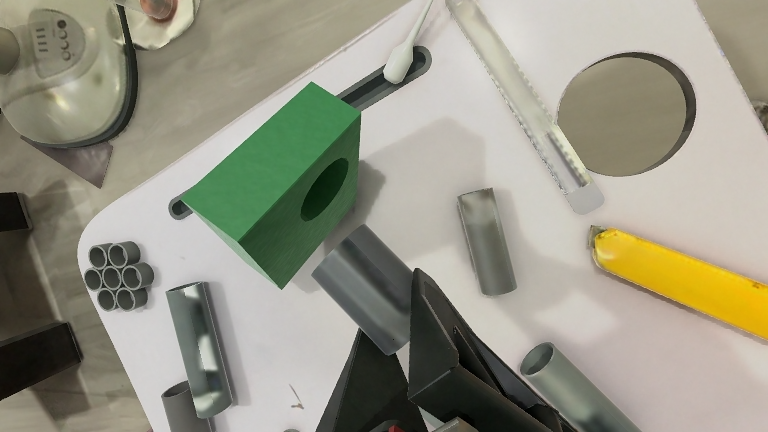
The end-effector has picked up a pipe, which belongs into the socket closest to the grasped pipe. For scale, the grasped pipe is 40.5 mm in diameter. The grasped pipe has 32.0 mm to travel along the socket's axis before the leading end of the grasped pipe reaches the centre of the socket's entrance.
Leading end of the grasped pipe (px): (338, 249)
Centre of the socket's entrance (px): (325, 190)
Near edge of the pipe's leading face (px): (332, 249)
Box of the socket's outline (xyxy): [300, 157, 348, 221]
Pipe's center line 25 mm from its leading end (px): (370, 282)
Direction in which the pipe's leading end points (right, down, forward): [-0.71, -0.70, 0.08]
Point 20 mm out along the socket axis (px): (351, 208)
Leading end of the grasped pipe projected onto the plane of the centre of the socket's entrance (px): (293, 217)
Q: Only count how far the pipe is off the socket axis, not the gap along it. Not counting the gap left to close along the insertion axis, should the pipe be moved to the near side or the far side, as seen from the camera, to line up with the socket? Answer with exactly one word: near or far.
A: far
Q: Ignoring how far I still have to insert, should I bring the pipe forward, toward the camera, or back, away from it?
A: I should bring it back.
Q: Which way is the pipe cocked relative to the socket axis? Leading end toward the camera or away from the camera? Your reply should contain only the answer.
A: Toward
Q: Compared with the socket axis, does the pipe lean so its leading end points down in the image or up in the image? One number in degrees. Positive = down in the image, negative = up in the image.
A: -10
